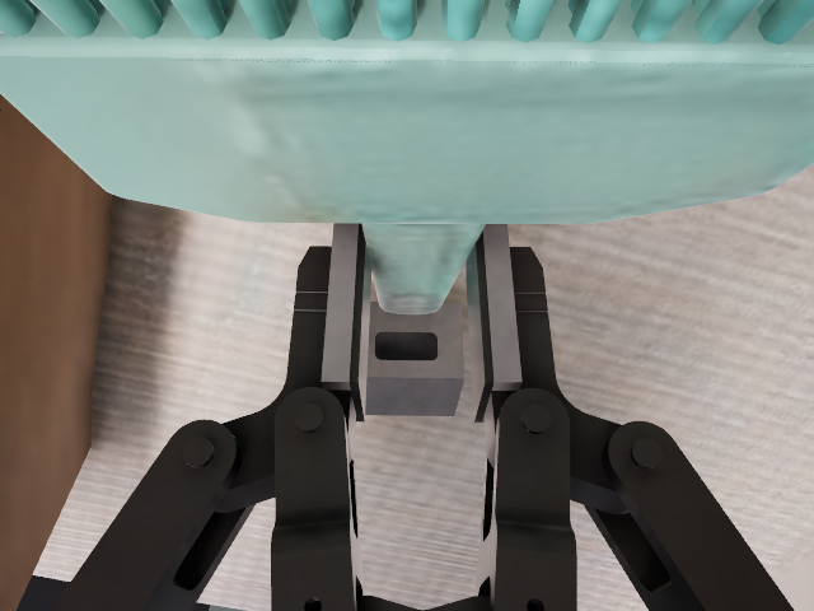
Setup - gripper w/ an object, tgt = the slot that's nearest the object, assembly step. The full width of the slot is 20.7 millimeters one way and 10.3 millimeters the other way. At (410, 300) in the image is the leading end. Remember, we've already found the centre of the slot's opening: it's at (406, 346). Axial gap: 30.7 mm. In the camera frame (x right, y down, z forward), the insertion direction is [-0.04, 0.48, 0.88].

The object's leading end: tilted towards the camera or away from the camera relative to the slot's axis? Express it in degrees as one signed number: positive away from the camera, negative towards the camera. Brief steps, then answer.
If it were straight, the object would be seen about 29° from end-on
It's seen about 14° from end-on
Its rear end leans 29 - 14 = 15° towards the camera, so its leading end points away from the camera
Final answer: 15
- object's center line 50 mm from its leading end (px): (417, 248)
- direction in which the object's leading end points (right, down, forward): [-0.03, 0.22, 0.97]
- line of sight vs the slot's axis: 25°
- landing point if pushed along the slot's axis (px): (406, 345)
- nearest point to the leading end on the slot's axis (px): (410, 300)
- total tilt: 16°
